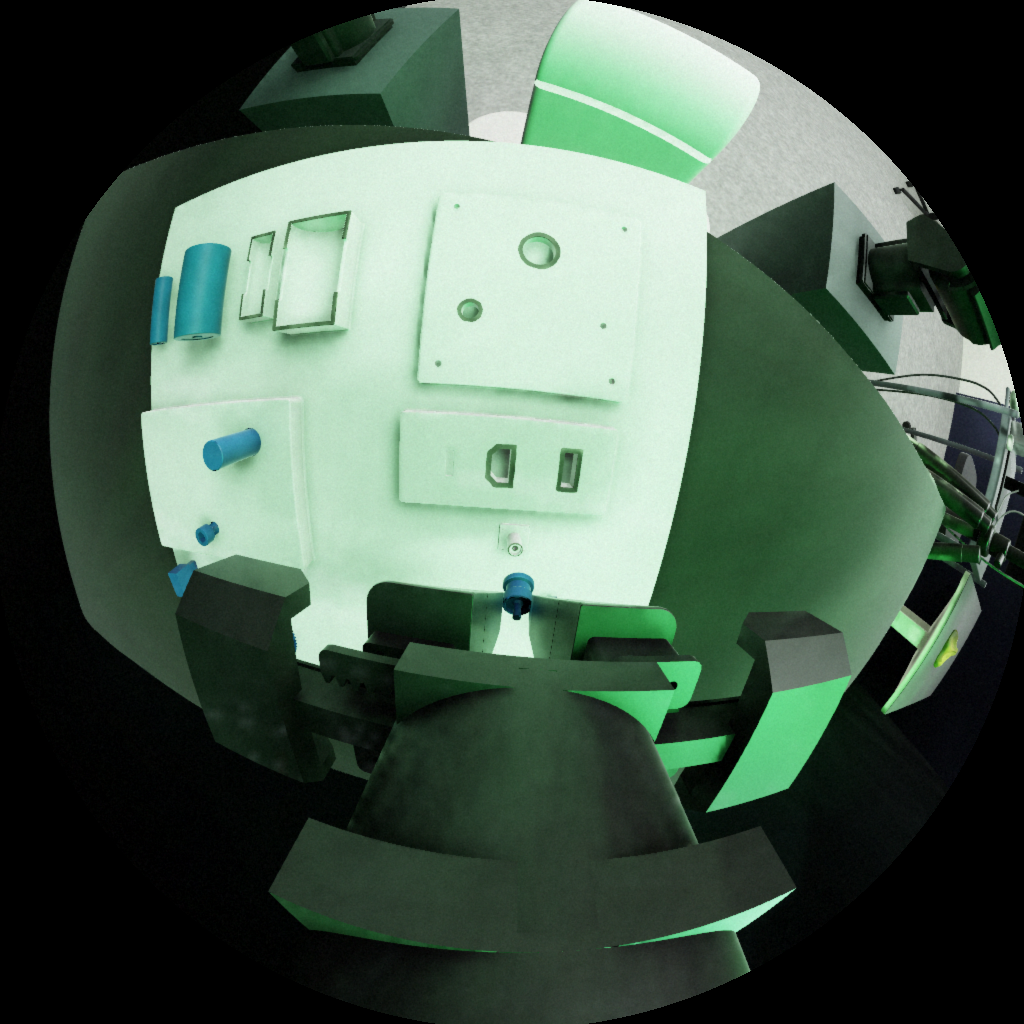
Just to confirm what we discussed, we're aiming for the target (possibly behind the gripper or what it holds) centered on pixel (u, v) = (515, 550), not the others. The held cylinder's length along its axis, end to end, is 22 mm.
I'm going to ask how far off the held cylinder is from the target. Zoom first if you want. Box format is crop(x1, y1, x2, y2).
crop(460, 540, 570, 650)
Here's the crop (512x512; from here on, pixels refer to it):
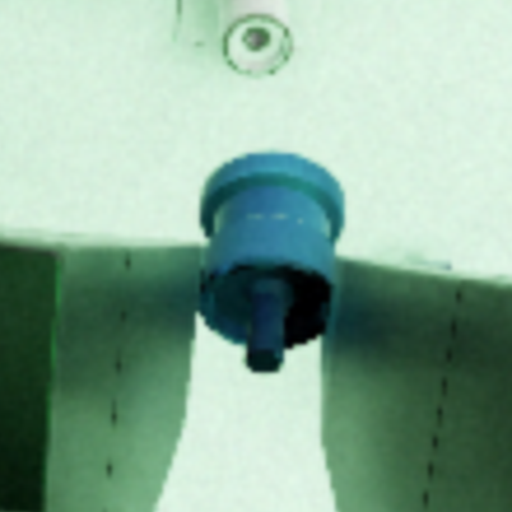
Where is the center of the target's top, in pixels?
(257, 47)
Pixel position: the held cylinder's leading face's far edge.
(281, 249)
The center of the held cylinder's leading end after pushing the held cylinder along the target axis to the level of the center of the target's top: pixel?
(254, 61)
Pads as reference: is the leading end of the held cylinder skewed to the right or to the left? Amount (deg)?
1 deg left
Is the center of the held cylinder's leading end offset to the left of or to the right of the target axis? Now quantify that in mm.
1 mm left
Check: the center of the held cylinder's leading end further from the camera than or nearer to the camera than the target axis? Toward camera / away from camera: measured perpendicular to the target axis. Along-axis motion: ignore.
Further
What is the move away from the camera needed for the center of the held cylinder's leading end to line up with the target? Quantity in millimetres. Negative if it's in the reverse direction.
-2
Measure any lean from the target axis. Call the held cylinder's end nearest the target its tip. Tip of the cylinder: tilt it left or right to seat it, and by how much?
Left by 7°
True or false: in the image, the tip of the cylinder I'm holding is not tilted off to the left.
True
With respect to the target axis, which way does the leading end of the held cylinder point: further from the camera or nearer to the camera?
Nearer
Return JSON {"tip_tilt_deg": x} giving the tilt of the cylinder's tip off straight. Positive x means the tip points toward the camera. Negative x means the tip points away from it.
{"tip_tilt_deg": 12}
